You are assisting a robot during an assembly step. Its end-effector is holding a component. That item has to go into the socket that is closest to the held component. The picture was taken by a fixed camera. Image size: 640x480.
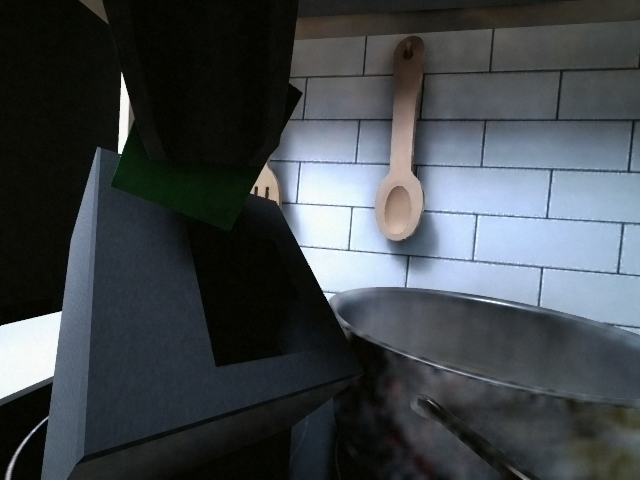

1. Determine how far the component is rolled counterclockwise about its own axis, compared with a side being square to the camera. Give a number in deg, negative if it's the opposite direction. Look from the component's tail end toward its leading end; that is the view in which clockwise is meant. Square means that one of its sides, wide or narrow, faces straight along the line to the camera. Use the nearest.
1
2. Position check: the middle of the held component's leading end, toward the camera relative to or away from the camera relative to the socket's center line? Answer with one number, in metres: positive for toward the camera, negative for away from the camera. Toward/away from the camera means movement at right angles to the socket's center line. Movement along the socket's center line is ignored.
-0.016
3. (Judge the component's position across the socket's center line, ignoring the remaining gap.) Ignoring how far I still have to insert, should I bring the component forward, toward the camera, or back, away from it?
I should bring it forward.
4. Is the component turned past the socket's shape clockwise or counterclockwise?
clockwise
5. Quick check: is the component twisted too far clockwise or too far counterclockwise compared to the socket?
clockwise
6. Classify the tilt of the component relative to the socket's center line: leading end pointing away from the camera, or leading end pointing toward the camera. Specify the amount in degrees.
11 degrees toward
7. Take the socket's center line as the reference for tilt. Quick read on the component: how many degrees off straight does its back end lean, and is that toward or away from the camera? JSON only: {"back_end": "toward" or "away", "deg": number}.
{"back_end": "away", "deg": 11}
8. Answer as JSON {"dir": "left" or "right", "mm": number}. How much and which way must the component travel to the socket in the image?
{"dir": "right", "mm": 30}
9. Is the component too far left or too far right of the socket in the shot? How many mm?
Left, 30 mm
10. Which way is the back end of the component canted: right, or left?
It's canted left.
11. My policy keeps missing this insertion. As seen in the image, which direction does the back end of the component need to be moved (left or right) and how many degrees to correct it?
Right, 3 degrees
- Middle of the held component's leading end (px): [184, 185]
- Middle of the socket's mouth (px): [253, 285]
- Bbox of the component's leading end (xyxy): [109, 148, 229, 232]
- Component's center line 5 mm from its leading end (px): [191, 170]
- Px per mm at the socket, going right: 3.5
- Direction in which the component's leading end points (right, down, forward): [-0.52, 0.80, 0.29]
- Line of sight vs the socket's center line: 49 degrees
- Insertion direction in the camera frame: [-0.58, 0.69, 0.43]
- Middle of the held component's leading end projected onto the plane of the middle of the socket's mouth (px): [175, 204]
